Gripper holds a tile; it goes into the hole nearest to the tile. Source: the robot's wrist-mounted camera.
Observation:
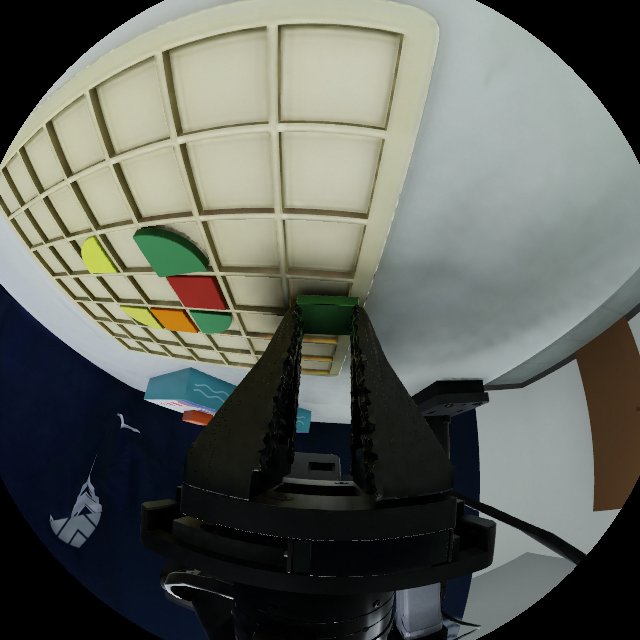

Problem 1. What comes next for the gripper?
Twist the tile 2° clockwise, as seen from its rear end. Move the tile 4.4 mm left and 5.1 mm toward the camera. Then guide it straight in.
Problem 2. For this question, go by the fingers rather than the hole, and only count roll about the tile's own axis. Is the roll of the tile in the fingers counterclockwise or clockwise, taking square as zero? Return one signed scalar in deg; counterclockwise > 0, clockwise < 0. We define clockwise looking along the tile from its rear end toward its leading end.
-2
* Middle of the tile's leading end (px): (327, 312)
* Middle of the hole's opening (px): (318, 299)
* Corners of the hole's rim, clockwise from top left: (286, 277), (353, 282), (344, 317), (290, 313)
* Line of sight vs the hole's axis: 54°
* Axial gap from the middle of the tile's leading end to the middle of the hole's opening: 3.3 mm
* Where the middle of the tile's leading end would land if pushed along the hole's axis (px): (327, 306)
